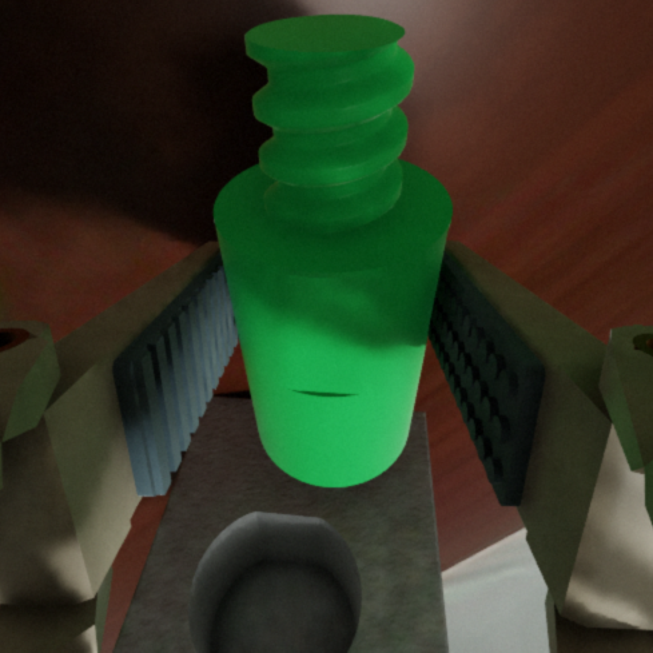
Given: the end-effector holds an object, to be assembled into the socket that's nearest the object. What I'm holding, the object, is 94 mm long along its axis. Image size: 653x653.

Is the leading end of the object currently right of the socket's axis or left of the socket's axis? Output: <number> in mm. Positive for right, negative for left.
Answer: 18.7
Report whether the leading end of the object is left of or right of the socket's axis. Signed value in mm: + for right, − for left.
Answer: 18.7
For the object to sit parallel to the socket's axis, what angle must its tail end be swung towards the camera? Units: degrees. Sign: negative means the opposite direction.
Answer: -3
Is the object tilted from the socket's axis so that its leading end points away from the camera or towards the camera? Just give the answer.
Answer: Away
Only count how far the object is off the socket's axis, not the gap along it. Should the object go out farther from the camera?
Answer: No
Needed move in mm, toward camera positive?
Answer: 31.0 mm
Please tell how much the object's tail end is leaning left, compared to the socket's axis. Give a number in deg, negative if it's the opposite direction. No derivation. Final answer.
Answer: 1
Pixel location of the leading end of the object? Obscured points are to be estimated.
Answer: x=333, y=414
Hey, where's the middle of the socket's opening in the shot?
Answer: x=275, y=590
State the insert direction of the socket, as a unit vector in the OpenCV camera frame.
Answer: [0.01, 0.77, 0.64]
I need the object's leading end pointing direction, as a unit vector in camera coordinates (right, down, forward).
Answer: [0.03, 0.73, 0.68]
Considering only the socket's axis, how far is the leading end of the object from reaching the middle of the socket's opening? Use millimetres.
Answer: 34.8 mm
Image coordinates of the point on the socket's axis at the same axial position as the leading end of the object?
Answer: x=264, y=532
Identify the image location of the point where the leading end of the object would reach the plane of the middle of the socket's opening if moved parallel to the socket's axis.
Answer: x=332, y=480
